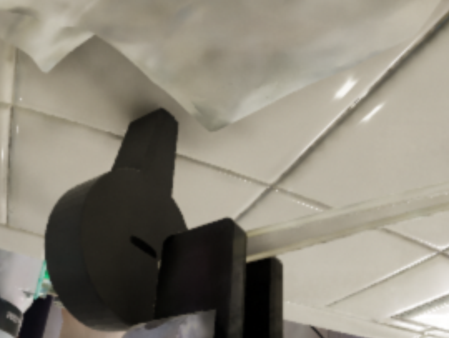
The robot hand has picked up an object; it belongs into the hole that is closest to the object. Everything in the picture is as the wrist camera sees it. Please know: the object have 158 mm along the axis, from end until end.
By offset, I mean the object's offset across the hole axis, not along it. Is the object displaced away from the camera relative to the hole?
Yes
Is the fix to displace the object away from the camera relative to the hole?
No
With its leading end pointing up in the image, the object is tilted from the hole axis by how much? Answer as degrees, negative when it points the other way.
-1
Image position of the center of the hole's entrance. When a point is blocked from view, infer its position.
(144, 246)
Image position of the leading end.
(160, 268)
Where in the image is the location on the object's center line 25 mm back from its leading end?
(233, 250)
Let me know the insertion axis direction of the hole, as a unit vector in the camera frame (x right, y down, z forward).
[-0.77, 0.18, 0.62]
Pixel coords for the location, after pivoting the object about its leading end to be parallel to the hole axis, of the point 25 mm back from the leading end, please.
(233, 253)
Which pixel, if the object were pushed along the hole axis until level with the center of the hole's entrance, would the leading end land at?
(154, 269)
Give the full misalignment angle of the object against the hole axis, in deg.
1
